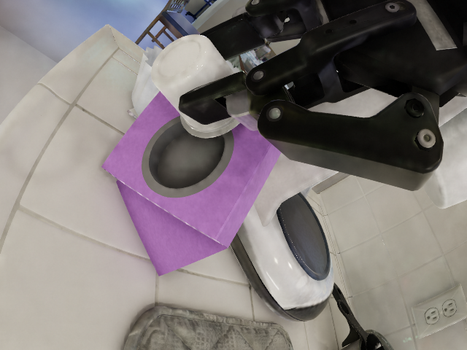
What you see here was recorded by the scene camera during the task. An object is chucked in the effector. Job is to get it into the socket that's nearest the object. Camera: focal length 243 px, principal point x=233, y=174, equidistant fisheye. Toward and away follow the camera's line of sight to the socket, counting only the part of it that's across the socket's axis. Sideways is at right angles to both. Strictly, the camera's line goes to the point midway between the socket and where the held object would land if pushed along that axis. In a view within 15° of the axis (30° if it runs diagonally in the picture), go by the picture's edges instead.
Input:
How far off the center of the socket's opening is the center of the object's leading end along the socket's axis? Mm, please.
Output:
5.8 mm

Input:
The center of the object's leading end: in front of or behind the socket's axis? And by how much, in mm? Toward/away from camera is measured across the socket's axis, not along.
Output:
Behind, 16.9 mm

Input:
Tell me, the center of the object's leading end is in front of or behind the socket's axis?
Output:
Behind

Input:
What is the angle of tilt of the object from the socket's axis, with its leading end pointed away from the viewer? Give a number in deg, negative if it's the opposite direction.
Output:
5

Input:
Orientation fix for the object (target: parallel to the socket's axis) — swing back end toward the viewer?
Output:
No

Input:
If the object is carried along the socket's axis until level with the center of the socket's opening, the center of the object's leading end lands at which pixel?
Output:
x=217, y=109

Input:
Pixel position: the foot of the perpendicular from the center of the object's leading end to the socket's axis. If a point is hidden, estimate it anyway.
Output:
x=180, y=145

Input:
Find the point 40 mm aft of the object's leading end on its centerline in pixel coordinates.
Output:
x=182, y=62

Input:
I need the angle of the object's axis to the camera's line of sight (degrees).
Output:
42 degrees

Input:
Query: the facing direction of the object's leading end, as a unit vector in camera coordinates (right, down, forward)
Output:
[0.35, 0.29, 0.89]

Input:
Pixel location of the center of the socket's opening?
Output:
x=184, y=150

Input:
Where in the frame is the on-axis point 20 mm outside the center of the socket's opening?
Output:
x=170, y=130

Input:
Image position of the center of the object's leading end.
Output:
x=214, y=103

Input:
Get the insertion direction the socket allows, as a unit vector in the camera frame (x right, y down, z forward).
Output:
[0.24, 0.45, 0.86]

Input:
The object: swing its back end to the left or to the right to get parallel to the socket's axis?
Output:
Right

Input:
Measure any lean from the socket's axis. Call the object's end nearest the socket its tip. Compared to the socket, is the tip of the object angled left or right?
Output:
Right.
